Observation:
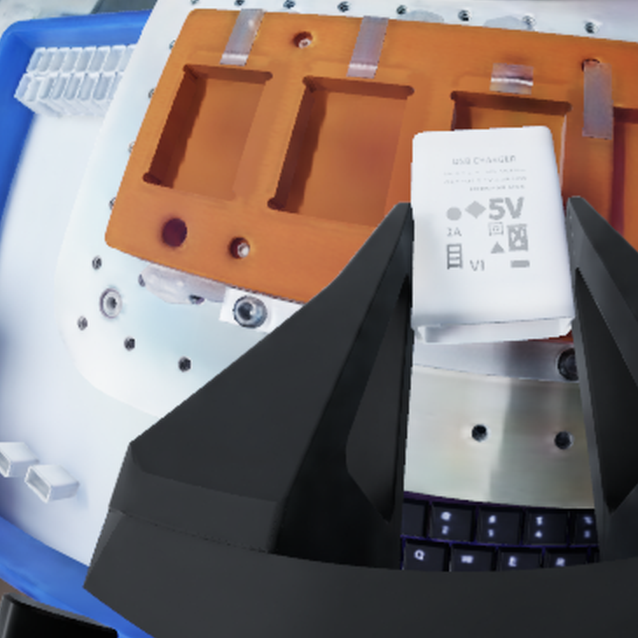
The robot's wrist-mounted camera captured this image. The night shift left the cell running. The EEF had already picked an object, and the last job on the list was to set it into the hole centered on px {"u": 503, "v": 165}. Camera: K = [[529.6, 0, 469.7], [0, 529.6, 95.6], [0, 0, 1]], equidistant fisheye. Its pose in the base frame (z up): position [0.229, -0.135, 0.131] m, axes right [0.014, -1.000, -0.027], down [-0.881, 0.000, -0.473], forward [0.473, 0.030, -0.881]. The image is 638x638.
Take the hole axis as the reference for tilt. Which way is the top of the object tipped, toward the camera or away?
away

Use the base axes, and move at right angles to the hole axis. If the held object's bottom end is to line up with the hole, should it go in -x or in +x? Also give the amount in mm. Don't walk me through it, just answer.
+x, 29.0 mm

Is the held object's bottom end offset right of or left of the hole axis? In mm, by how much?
left, 2.7 mm

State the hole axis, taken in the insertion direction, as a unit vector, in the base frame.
[0.00, 0.00, -1.00]

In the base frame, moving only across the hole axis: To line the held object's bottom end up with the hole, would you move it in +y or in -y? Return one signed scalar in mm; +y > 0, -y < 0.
-4.7

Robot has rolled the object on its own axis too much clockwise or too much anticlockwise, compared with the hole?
anticlockwise

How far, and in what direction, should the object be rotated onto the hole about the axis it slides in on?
10 degrees clockwise

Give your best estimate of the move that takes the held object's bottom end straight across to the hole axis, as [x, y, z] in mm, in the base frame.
[29.0, -4.7, 0.0]

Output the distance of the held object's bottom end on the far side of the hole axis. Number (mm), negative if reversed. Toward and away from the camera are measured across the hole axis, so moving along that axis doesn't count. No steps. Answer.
-29.2

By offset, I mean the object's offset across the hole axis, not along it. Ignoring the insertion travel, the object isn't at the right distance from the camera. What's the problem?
It's too close to the camera.
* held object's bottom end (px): (487, 252)
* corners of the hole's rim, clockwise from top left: (451, 89), (572, 101), (562, 250), (426, 235)
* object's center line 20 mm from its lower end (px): (488, 222)
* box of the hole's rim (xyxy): [426, 89, 572, 250]
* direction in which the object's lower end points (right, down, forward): [0.02, 0.59, 0.81]
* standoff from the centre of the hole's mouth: 15.0 mm
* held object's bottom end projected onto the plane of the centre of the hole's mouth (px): (487, 262)
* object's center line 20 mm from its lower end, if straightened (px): (487, 234)
